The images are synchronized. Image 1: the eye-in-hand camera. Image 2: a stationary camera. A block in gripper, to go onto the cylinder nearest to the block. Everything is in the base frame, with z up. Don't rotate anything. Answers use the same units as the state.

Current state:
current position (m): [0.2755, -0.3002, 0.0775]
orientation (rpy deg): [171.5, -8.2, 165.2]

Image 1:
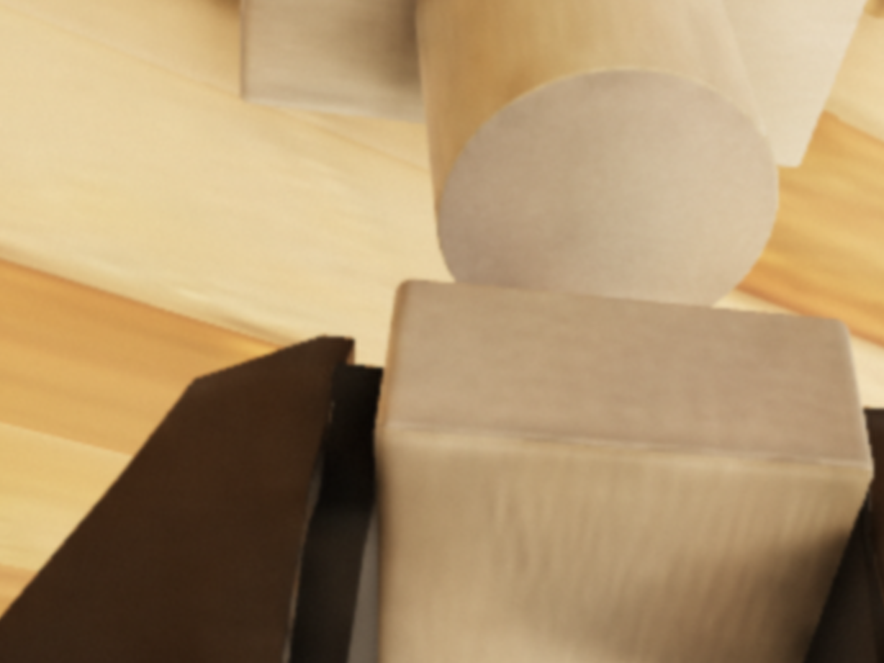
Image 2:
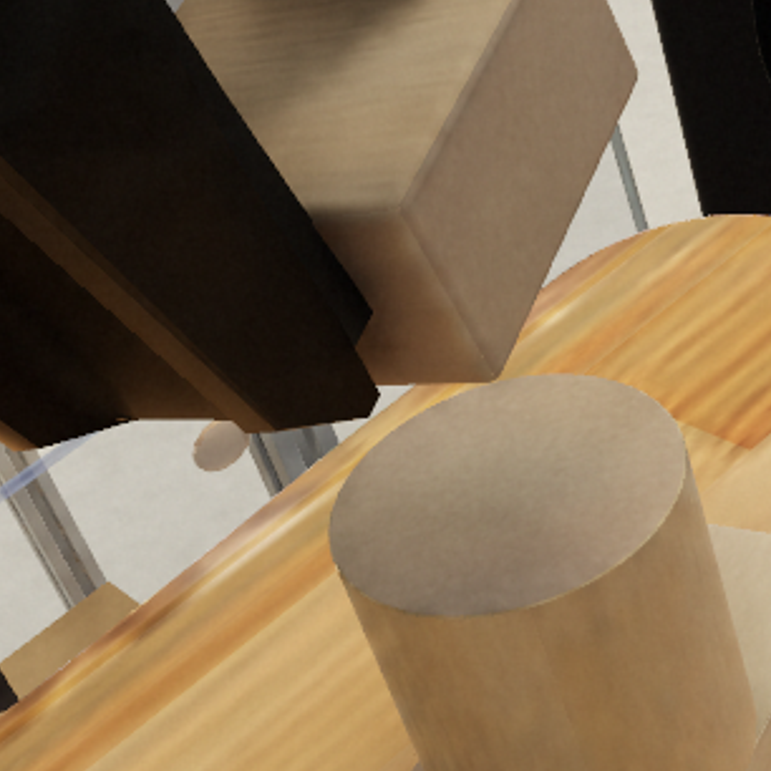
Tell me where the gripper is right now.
[0.2755, -0.3002, 0.0775]

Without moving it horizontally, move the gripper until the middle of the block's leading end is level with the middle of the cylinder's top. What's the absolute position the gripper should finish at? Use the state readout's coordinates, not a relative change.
[0.2755, -0.3002, 0.0507]

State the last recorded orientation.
[171.5, -8.2, 165.2]

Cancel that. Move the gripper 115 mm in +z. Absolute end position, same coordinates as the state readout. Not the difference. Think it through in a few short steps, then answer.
Now at [0.2755, -0.3002, 0.0775]
Move by [0.0000, 0.0000, 0.1150]
x: 0.2755 + 0.0000 = 0.2755
y: -0.3002 + 0.0000 = -0.3002
z: 0.0775 + 0.1150 = 0.1925
So: [0.2755, -0.3002, 0.1925]
